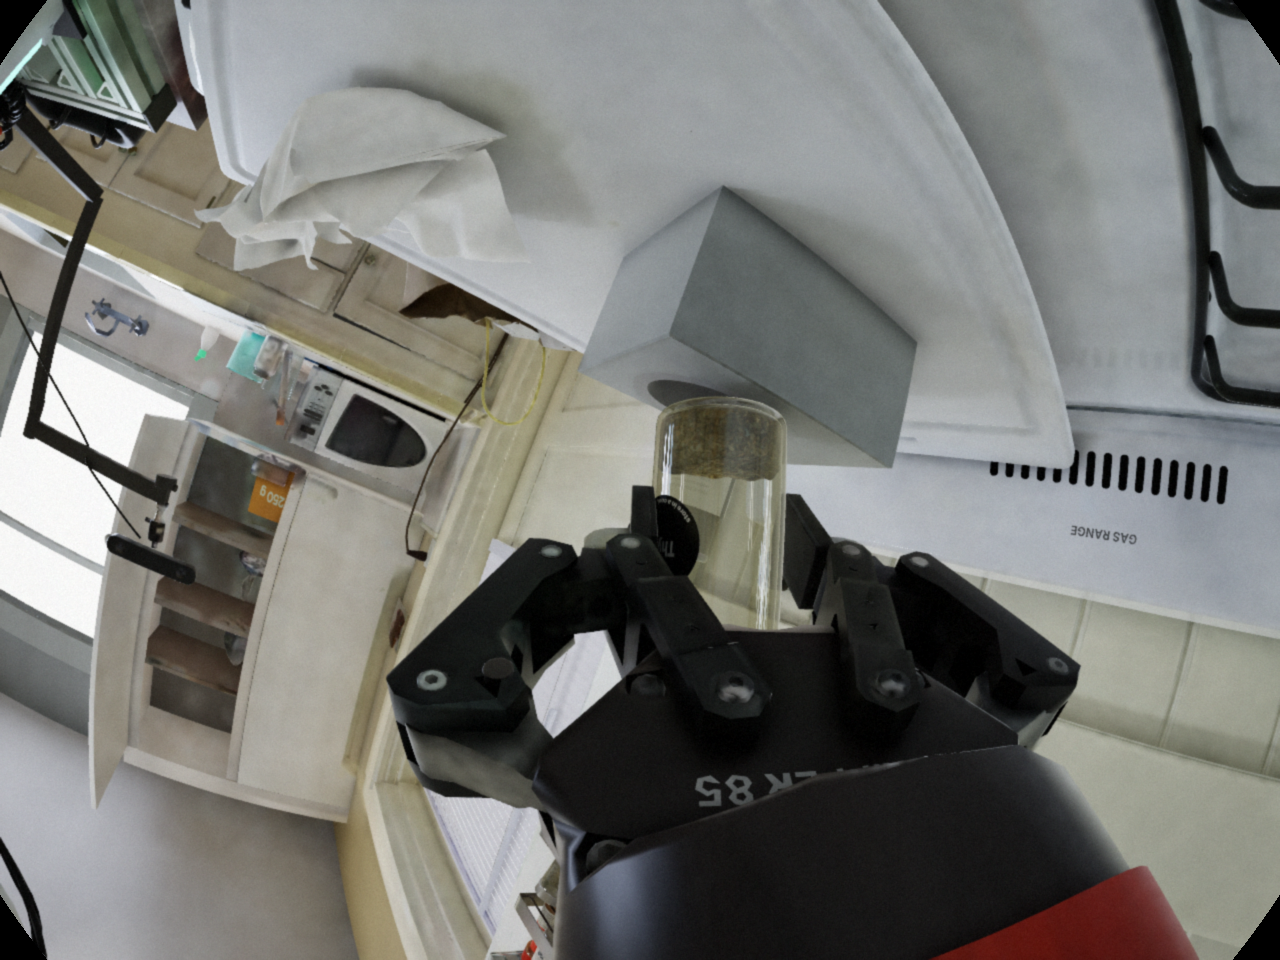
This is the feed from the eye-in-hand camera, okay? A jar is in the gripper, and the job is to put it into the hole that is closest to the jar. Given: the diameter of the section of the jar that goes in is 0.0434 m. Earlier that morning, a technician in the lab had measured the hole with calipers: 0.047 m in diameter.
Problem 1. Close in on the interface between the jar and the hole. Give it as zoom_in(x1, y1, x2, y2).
zoom_in(450, 260, 850, 660)
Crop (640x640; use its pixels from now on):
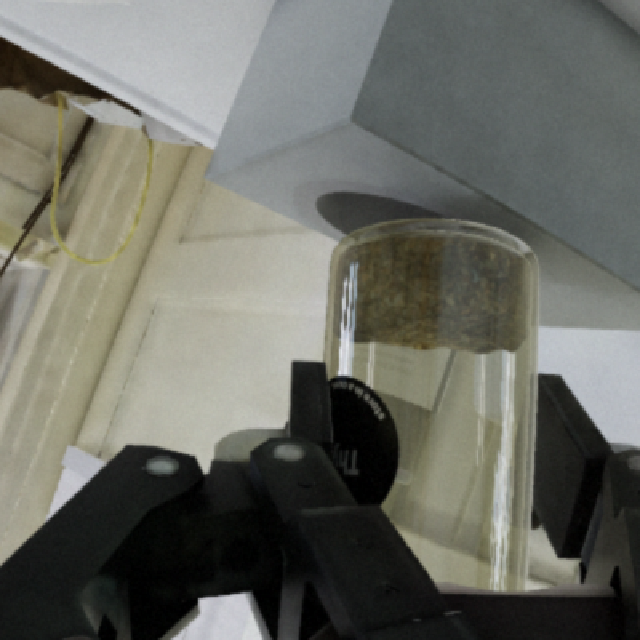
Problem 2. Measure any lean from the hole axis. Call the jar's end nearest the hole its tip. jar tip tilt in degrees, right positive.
-15
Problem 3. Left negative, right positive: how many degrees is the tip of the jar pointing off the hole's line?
-15°
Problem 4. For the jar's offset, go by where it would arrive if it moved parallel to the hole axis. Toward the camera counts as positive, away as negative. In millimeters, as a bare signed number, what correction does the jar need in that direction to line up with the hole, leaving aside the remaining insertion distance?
-22
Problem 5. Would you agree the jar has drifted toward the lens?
Yes
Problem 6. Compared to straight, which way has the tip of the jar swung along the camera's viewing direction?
Away from the camera
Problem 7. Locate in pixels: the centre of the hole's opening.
(409, 235)
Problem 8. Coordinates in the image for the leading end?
(435, 245)
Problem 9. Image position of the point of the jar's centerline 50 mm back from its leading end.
(423, 488)
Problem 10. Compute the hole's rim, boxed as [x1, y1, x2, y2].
[315, 191, 505, 274]
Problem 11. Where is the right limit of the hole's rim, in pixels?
(504, 267)
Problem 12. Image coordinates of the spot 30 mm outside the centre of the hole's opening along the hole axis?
(369, 356)
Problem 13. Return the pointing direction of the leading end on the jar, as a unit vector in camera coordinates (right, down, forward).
[0.07, -0.98, 0.16]
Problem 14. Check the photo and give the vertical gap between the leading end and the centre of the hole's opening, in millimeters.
6 mm
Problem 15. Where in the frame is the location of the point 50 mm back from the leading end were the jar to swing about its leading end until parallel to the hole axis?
(358, 476)
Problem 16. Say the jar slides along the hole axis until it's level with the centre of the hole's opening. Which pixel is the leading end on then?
(444, 217)
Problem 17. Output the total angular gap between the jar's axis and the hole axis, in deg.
15 degrees
